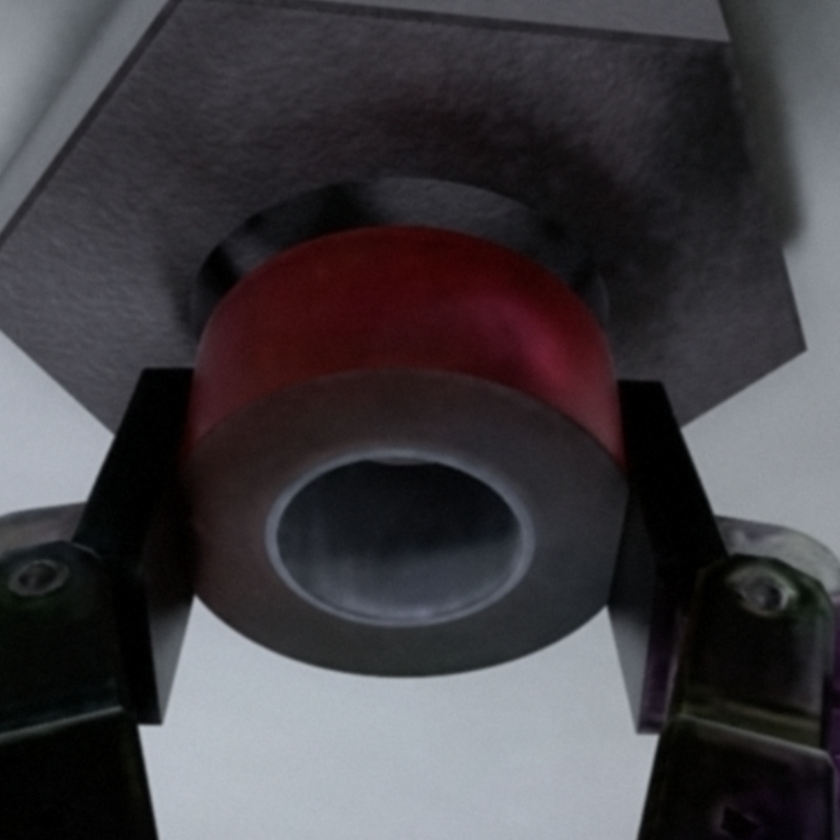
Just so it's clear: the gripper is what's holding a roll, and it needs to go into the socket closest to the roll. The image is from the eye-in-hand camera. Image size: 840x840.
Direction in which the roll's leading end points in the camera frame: [0.01, -0.64, 0.77]
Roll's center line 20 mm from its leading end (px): [402, 510]
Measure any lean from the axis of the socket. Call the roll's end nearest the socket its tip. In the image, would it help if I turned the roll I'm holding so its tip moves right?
No
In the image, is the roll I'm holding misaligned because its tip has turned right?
Yes
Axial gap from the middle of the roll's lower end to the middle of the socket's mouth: 10.3 mm
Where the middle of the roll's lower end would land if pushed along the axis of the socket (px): [404, 326]
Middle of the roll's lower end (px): [405, 389]
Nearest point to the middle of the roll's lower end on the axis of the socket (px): [402, 389]
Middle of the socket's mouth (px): [401, 325]
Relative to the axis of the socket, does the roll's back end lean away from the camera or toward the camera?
Toward
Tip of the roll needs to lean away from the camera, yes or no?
No
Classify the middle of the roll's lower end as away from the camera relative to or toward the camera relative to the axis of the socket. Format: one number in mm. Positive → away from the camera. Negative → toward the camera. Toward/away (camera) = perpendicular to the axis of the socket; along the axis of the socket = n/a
+0.1
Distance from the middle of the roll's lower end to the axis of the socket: 0.5 mm
